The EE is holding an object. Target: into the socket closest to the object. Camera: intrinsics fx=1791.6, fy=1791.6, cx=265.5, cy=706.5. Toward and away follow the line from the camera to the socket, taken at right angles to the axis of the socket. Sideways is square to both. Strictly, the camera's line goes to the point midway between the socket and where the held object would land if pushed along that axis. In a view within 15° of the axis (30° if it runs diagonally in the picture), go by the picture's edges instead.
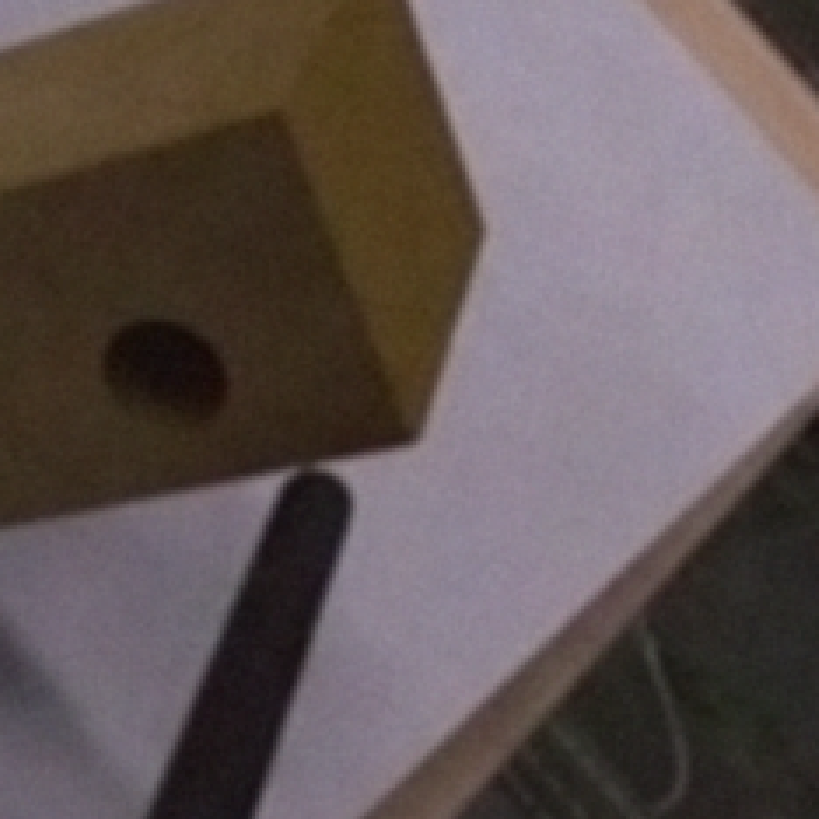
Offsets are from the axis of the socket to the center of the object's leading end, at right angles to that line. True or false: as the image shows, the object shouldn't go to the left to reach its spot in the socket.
False

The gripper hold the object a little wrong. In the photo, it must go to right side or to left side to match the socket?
Left side

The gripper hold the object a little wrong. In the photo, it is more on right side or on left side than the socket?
Right side

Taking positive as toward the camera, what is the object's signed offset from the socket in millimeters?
-1.3 mm
